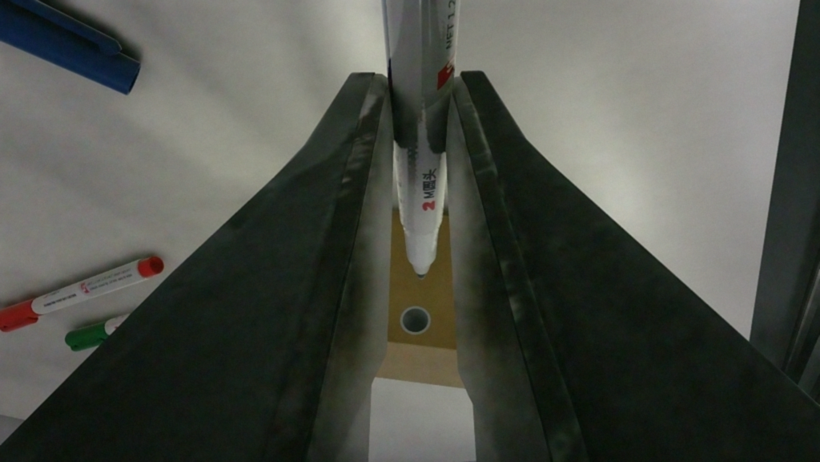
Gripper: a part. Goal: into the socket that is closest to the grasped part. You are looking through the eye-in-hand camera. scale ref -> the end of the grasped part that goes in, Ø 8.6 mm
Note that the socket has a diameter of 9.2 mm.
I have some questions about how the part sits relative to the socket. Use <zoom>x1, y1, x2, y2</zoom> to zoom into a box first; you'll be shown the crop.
<zoom>360, 220, 520, 380</zoom>
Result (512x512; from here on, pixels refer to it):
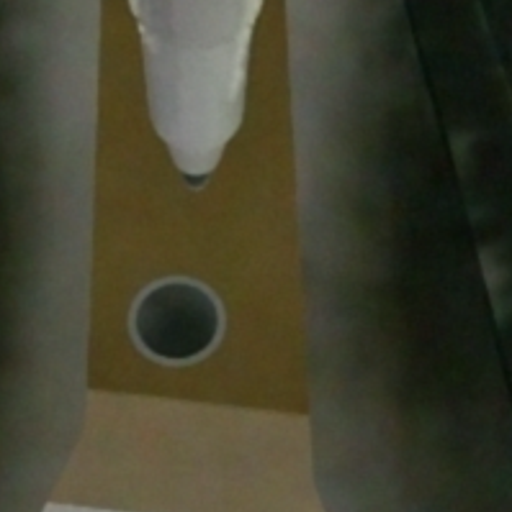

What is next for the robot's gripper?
Swing the part's tail end 6° further from the camera, pivoting on its leading end. Shift the part 2.7 mm to the left. Then slide it straight in.

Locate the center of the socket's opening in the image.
[176, 320]

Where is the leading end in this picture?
[196, 183]

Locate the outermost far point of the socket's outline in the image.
[175, 283]

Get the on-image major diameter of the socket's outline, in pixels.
82 px

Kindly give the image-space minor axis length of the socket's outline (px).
75 px

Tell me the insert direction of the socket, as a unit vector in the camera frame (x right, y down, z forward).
[0.04, 0.58, 0.82]

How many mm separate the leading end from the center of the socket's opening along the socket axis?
31.0 mm

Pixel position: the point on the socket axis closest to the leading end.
[168, 184]
